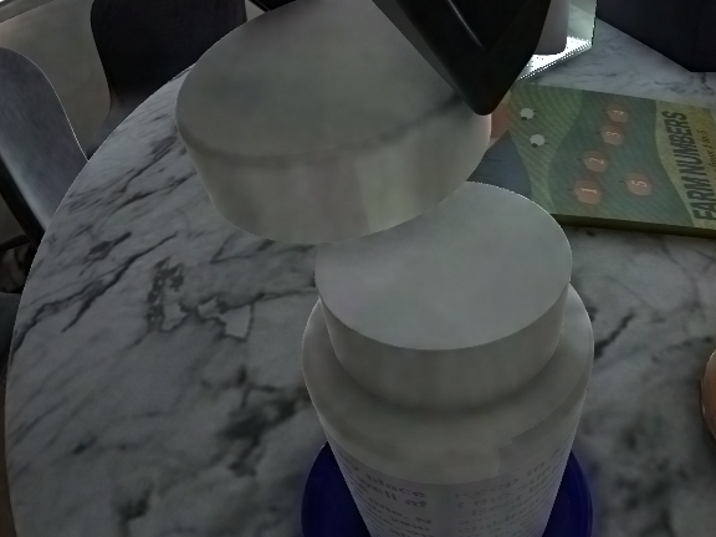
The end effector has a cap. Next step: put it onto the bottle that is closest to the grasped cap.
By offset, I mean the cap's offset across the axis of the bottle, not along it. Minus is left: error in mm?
-13.5 mm
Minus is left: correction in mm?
13.5 mm
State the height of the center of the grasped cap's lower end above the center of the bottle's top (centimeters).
1.46 cm
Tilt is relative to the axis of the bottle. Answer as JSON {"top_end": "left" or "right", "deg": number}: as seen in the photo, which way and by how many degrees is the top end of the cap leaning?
{"top_end": "left", "deg": 3}
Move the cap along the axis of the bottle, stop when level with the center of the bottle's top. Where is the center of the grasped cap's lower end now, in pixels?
(355, 207)
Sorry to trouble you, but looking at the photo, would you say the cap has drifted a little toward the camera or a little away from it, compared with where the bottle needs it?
away
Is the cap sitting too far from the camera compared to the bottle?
Yes
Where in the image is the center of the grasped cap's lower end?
(344, 132)
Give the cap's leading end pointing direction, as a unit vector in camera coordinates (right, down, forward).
[-0.01, 0.57, 0.82]
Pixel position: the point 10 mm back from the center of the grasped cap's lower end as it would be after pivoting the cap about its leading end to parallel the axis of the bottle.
(337, 74)
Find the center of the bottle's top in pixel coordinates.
(442, 249)
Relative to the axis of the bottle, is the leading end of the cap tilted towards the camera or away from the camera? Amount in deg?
away, 11 degrees
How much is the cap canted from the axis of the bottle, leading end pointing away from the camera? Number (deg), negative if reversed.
11
